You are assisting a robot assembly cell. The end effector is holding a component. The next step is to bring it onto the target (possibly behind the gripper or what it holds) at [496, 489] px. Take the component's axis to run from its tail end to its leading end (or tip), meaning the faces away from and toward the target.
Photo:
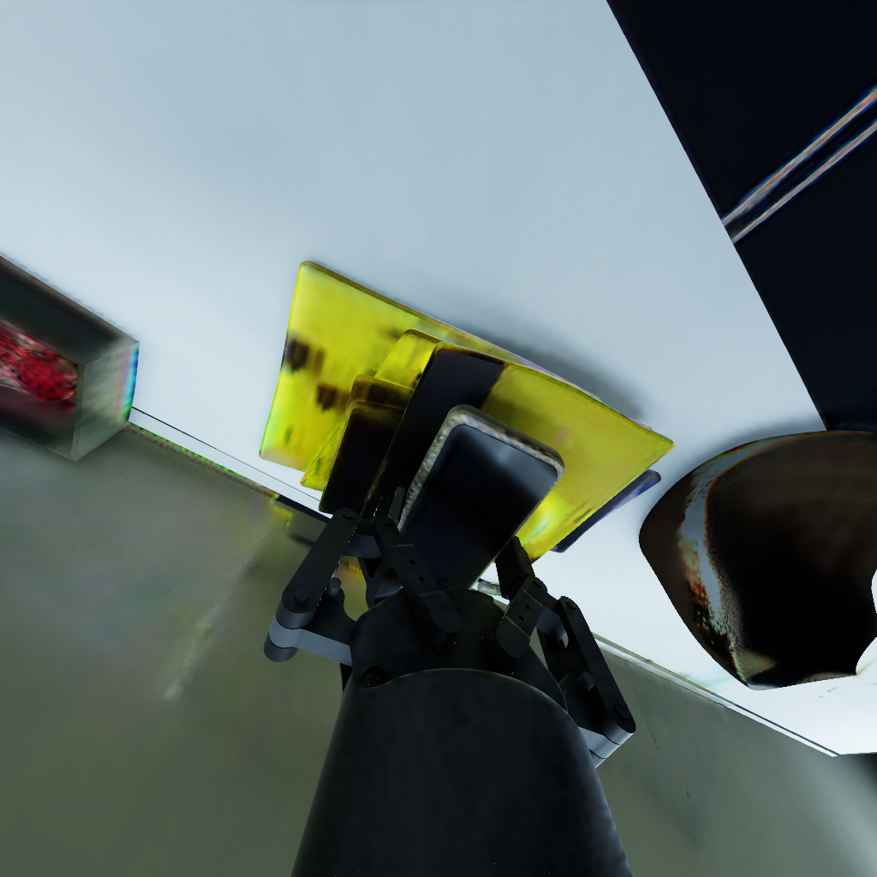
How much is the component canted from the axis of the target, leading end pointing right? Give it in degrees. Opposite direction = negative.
3
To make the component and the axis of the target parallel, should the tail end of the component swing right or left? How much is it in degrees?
Right, 3°
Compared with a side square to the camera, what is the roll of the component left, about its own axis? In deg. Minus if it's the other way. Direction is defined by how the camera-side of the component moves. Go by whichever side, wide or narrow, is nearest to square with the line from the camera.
-22
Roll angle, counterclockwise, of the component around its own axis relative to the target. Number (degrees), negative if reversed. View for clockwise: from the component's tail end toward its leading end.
0
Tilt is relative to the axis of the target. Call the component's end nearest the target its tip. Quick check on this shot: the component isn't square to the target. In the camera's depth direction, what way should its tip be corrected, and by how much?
Toward the camera, 10°
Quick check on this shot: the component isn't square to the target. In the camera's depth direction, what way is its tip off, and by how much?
Away from the camera, 10°
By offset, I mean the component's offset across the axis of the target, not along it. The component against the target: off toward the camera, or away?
toward the camera
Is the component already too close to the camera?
Yes
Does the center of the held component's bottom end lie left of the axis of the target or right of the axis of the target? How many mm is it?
Left, 32 mm
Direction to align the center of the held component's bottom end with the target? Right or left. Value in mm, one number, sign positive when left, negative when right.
-32
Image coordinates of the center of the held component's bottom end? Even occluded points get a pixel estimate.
(454, 519)
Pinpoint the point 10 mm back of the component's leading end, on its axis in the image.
(453, 530)
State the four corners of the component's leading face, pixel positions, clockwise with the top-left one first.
(455, 398), (572, 453), (453, 601), (368, 568)
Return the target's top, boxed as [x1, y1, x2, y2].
[354, 329, 685, 572]
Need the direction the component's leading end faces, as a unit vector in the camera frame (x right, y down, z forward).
[0.10, -0.46, 0.88]
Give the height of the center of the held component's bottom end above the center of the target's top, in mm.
31 mm
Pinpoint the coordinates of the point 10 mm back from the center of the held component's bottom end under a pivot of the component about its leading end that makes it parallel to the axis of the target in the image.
(454, 532)
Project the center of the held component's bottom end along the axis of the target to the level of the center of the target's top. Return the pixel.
(453, 485)
